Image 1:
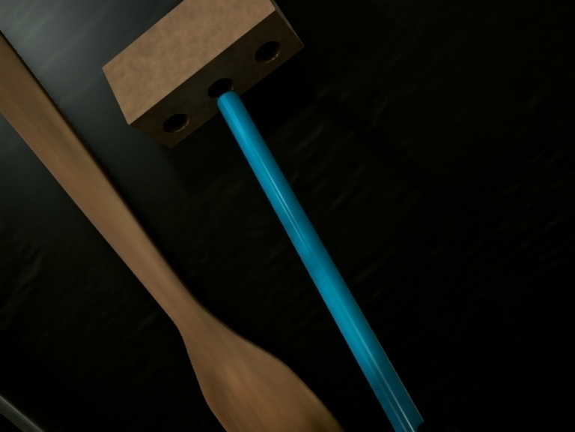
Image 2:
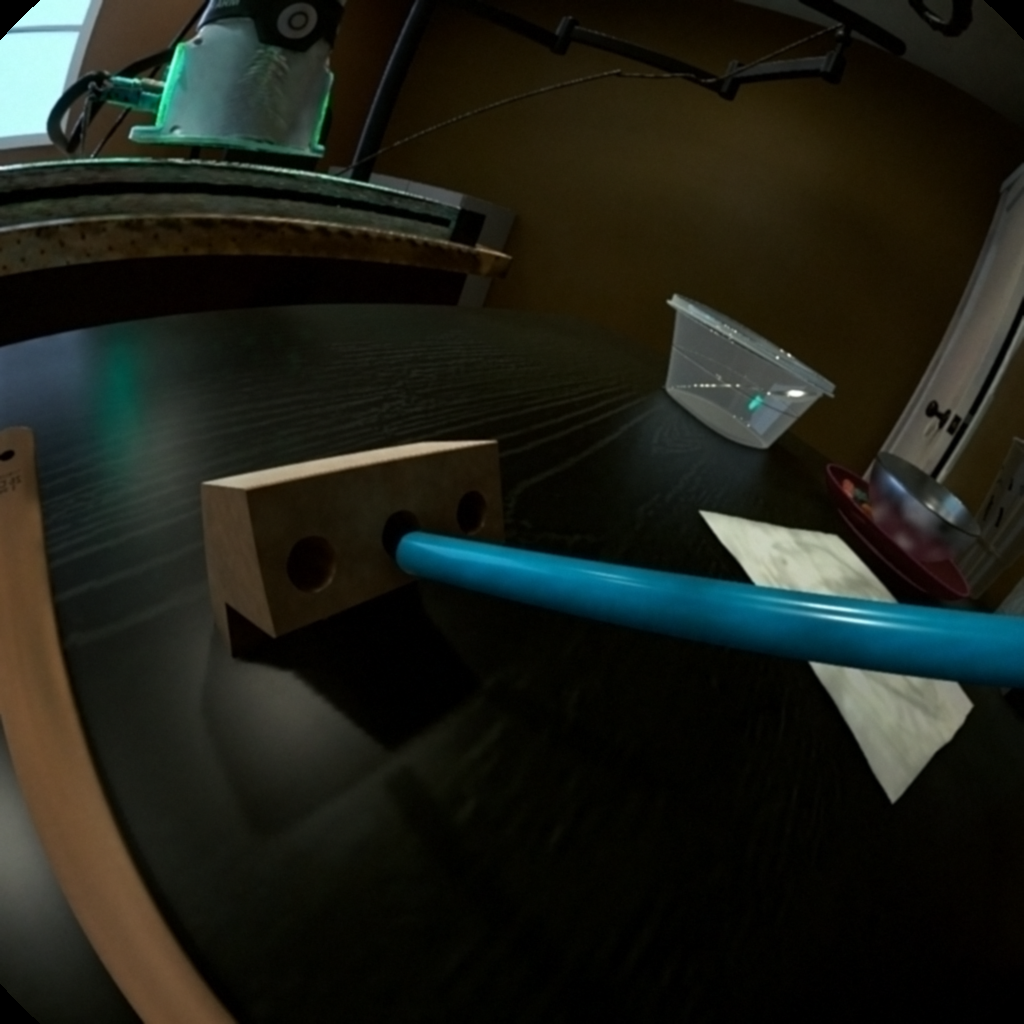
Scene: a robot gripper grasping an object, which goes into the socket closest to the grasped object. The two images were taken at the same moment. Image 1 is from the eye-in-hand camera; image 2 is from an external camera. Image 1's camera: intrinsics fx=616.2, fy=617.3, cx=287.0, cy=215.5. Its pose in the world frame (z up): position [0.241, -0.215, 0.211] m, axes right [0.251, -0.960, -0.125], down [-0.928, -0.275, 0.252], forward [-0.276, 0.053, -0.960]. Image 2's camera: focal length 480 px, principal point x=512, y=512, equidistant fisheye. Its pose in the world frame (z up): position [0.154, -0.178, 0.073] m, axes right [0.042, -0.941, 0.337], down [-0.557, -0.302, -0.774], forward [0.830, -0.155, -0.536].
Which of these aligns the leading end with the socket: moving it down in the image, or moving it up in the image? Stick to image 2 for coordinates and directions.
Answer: Up

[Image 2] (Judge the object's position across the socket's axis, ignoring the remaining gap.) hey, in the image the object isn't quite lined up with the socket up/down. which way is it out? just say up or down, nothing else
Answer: down

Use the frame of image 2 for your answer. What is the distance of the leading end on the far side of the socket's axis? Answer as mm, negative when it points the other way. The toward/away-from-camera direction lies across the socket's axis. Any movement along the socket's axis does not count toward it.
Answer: 0.5

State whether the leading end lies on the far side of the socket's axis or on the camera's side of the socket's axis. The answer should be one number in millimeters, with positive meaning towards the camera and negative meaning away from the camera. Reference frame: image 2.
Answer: -0.5
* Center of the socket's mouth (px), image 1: x=221, y=88
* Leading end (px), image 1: x=226, y=98
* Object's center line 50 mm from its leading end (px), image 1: x=298, y=226
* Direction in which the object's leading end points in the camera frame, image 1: [-0.45, -0.80, 0.40]
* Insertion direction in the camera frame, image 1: [-0.45, -0.80, 0.40]
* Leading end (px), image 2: x=409, y=551
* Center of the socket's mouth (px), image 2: x=402, y=535
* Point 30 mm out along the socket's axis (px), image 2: x=543, y=560
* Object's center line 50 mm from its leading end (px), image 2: x=698, y=609
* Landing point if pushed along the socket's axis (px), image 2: x=402, y=550
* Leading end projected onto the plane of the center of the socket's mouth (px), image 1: x=223, y=93
